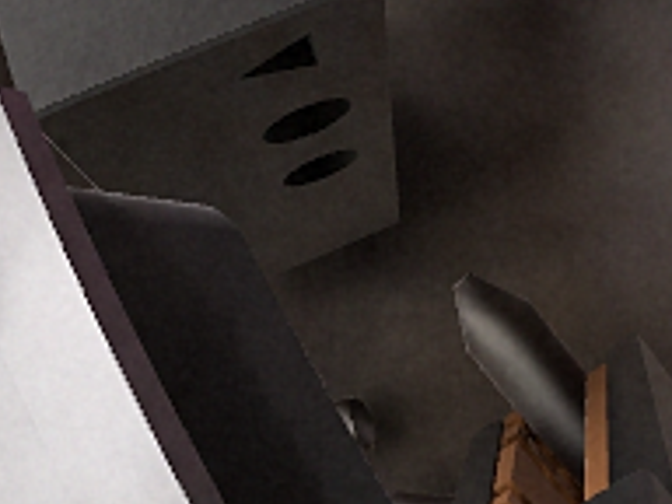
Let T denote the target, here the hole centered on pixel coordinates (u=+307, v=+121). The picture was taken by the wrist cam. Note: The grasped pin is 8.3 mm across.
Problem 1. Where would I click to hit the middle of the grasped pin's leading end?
(462, 280)
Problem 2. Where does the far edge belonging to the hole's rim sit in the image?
(314, 133)
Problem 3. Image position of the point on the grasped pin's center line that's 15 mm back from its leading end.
(549, 389)
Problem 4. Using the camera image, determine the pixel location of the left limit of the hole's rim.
(263, 140)
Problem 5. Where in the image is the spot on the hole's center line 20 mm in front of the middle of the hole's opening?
(388, 311)
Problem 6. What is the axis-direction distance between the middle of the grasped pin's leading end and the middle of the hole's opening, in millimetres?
19
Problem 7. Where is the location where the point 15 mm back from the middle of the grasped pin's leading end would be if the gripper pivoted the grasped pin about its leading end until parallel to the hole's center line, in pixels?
(524, 412)
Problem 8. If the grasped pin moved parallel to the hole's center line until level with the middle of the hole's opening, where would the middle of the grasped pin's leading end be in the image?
(391, 121)
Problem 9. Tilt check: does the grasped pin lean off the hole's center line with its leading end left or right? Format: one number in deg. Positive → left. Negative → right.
14
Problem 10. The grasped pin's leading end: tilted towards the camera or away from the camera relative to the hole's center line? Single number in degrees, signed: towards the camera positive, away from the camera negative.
19
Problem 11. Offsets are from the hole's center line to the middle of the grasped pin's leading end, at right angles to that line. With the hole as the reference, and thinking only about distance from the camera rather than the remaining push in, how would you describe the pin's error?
Further from the camera than the target
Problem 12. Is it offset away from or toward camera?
Away
